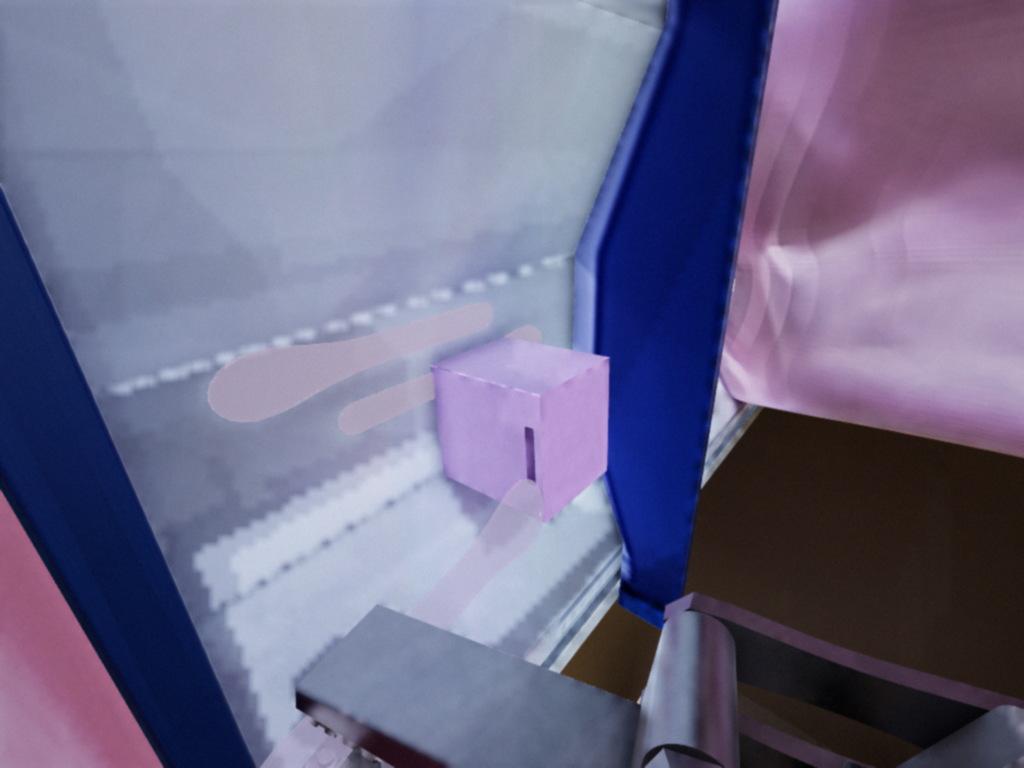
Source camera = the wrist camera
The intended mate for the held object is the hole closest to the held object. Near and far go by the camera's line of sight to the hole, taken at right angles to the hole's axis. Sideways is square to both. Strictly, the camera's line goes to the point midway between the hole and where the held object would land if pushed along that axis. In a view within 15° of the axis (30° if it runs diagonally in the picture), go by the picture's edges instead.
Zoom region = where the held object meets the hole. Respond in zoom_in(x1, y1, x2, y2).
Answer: zoom_in(340, 320, 660, 640)
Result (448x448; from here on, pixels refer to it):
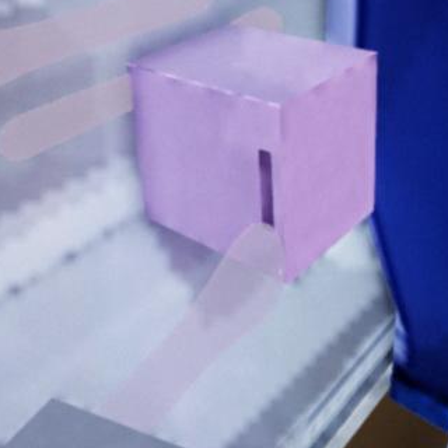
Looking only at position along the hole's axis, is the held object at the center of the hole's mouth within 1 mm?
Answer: yes
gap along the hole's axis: 0 mm
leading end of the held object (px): [280, 244]
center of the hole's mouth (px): [266, 191]
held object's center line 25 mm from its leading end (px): [241, 289]
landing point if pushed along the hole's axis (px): [281, 243]
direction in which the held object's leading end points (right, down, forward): [0.43, -0.23, 0.87]
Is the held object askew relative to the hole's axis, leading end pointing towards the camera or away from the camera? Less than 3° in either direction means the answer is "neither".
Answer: away
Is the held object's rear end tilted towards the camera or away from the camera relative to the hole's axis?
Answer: towards
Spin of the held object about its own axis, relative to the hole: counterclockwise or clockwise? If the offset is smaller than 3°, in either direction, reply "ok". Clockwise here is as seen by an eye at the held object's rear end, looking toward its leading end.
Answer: counterclockwise
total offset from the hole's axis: 16 mm
